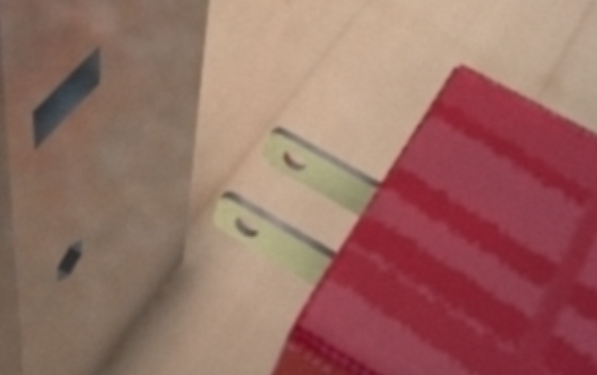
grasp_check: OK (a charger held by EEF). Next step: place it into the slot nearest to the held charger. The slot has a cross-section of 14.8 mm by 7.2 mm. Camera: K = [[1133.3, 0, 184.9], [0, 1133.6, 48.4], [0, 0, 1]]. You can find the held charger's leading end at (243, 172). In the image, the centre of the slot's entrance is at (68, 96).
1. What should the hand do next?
Tilt the charger's back end 4° toward the top of the picture and 5° nearer to the camera, pivoting on its leading end. Move the charger 1.1 mm toward the bottom of the picture and 3.6 mm nearer to the camera. Then slide it straight in.
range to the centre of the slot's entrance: 14.7 cm
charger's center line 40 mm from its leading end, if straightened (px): (553, 324)
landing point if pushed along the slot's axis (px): (82, 93)
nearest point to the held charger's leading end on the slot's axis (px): (232, 177)
